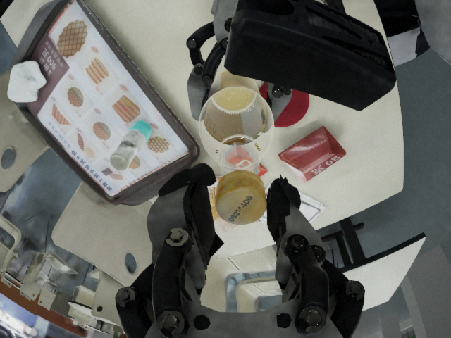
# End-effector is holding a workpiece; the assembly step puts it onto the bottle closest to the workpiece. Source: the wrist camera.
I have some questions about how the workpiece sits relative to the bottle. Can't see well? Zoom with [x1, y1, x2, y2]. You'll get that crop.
[190, 130, 290, 230]
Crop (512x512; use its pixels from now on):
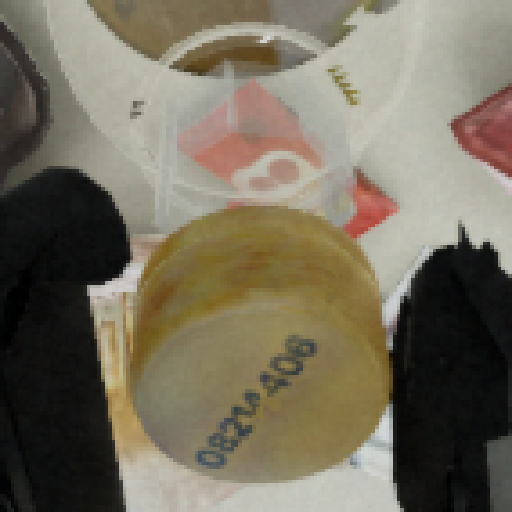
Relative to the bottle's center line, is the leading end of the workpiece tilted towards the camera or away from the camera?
Away
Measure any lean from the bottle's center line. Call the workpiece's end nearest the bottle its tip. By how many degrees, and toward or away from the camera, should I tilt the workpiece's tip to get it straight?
3 degrees, toward the camera.
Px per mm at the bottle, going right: 8.7
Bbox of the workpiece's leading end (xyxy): [135, 202, 378, 390]
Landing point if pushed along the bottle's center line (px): (256, 281)
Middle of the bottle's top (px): (254, 205)
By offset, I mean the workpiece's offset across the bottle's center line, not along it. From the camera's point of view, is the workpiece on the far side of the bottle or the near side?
The far side
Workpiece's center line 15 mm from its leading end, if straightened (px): (261, 395)
